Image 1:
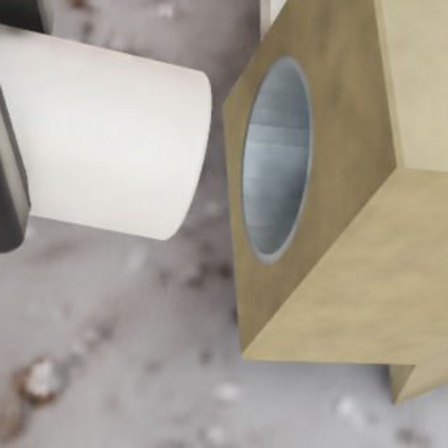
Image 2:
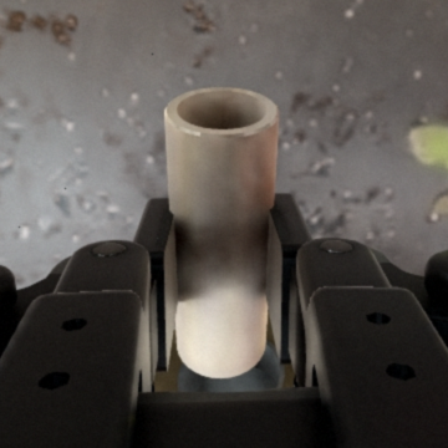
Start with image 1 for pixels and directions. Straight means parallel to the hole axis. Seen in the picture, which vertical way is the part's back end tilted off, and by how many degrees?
Up, 7°

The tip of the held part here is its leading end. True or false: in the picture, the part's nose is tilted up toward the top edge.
False

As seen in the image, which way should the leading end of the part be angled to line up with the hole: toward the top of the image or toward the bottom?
top

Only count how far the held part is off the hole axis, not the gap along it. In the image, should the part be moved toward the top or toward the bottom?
Top

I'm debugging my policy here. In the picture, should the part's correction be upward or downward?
Upward

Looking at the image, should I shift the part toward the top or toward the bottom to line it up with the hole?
Shift it toward the top of the image.

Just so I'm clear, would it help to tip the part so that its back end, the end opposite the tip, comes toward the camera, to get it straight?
Yes

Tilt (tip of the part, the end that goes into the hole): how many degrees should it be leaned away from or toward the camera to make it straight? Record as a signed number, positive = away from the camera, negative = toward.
4°

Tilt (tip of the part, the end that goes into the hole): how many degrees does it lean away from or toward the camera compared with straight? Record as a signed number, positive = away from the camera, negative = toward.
-4°
